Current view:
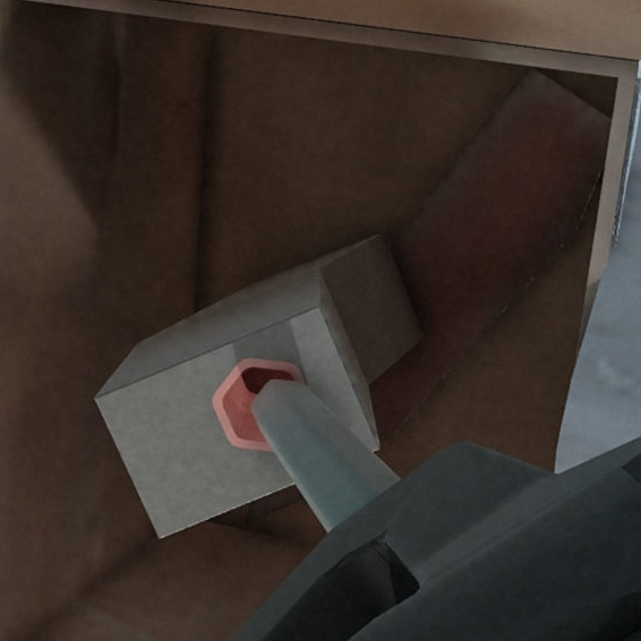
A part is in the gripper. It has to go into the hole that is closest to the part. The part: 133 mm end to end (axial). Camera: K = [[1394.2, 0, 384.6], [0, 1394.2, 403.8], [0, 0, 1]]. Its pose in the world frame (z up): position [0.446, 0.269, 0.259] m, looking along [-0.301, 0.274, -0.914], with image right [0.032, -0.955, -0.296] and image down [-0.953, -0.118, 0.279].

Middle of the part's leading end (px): (282, 408)
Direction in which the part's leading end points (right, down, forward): [-0.20, -0.16, 0.97]
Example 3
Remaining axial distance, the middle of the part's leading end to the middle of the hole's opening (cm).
Hard to tell from nearly end-on: probably 0 to 0.9 cm. A side view would settle it.
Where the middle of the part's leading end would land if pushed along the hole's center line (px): (282, 406)
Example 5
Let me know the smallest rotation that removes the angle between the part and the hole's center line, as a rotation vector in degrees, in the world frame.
[-9, -3, 0]
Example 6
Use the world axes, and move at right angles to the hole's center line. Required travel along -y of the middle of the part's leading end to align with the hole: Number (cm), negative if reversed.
-0.2
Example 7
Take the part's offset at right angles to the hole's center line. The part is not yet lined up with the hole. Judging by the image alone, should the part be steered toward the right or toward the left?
Toward the left
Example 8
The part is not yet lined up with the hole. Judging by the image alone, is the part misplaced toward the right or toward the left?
Toward the right
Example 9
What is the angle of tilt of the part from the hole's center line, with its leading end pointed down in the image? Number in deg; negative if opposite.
2
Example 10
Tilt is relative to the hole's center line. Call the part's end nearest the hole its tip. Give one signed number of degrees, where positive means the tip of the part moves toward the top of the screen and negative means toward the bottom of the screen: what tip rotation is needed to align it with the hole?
2
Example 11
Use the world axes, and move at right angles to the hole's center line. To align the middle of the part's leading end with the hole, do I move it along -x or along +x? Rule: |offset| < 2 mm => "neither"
neither
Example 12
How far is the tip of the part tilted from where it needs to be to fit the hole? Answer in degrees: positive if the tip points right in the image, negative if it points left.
-9°
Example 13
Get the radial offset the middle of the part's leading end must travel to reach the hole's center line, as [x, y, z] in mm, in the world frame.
[0.1, 2.4, 0.9]
